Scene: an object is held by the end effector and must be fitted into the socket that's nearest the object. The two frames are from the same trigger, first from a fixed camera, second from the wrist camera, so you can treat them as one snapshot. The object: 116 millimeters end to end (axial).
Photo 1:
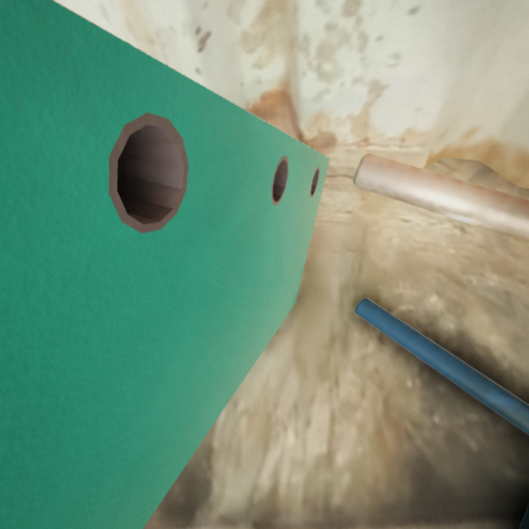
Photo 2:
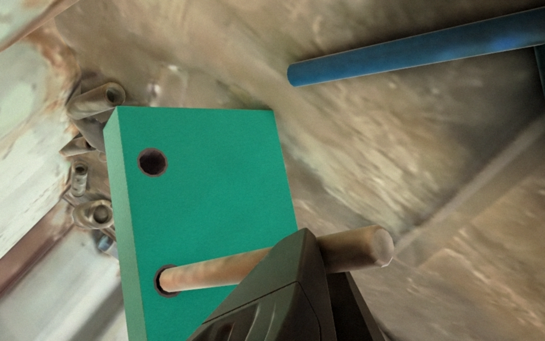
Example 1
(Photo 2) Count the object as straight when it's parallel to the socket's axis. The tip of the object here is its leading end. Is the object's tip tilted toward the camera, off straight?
Yes.
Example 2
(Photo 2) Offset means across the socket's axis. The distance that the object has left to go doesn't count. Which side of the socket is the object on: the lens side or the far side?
the lens side
